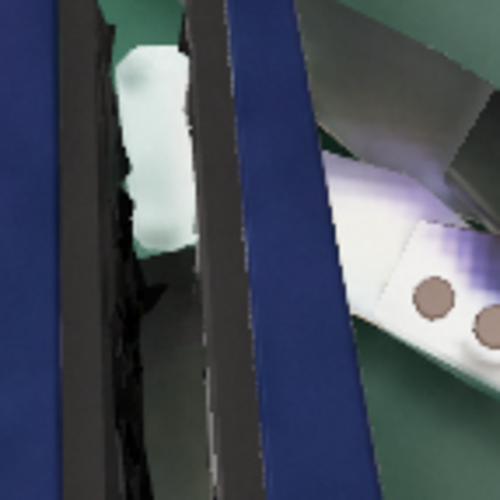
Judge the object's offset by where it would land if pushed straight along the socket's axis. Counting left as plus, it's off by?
-4.1 mm
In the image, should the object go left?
Yes
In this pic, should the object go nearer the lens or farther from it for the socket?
Farther
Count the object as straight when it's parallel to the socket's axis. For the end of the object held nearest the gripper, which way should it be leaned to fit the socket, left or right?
left
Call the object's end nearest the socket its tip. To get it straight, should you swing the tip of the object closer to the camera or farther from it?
farther
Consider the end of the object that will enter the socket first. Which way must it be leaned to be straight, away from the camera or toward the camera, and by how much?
Away from the camera, 13°
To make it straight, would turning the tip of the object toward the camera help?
No
